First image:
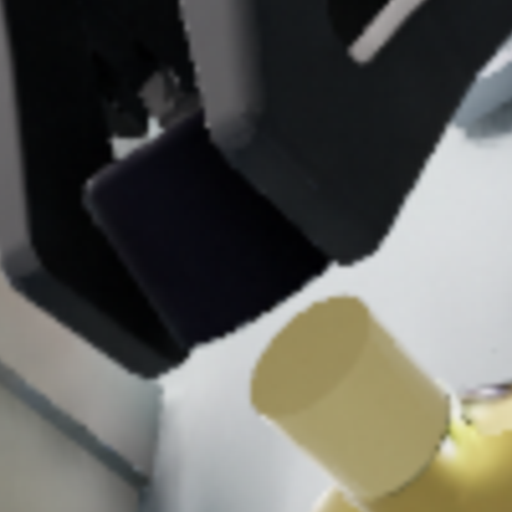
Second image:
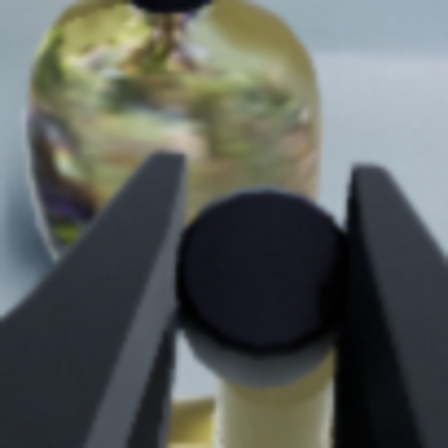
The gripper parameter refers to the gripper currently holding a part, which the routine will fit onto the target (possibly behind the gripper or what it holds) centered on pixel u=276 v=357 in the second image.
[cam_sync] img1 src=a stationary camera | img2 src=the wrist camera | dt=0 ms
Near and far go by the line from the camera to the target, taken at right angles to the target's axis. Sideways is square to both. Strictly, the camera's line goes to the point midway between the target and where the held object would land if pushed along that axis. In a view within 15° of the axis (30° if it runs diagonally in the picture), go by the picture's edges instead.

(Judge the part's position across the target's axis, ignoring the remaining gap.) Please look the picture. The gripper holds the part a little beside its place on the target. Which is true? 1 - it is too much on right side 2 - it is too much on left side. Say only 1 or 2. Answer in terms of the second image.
2
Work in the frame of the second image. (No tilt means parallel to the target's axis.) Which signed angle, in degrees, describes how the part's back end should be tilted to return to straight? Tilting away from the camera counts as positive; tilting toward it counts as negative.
+23.5°
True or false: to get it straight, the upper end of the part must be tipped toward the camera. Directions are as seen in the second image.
False
